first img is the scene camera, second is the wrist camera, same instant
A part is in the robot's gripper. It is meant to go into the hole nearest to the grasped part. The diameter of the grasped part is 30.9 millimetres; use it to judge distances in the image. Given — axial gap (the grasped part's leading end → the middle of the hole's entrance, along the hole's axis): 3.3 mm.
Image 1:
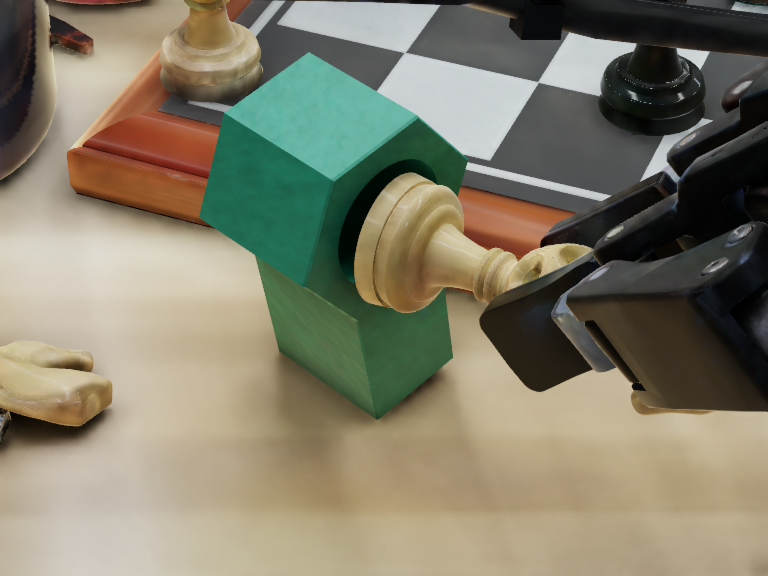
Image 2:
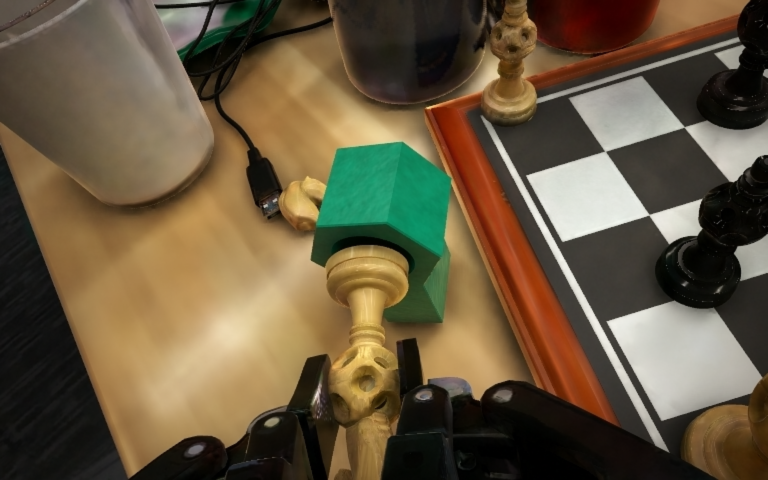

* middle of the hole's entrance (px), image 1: [388, 222]
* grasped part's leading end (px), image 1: [393, 238]
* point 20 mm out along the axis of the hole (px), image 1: [452, 262]
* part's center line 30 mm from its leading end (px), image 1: [507, 280]
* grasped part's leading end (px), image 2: [367, 268]
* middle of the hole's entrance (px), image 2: [372, 259]
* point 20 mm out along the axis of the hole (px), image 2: [362, 308]
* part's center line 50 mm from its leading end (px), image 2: [369, 402]
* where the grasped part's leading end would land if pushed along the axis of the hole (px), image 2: [368, 261]
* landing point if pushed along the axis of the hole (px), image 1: [382, 231]
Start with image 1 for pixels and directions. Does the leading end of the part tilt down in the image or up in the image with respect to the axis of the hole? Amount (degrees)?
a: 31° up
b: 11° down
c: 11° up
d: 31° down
b
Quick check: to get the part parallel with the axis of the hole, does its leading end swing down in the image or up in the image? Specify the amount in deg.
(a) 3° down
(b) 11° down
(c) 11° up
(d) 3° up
c
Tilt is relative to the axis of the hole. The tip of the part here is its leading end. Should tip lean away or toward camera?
away
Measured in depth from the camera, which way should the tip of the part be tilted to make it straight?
Away from the camera
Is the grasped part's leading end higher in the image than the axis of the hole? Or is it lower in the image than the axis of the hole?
lower
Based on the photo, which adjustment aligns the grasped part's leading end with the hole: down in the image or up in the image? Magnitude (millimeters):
up, 3 mm
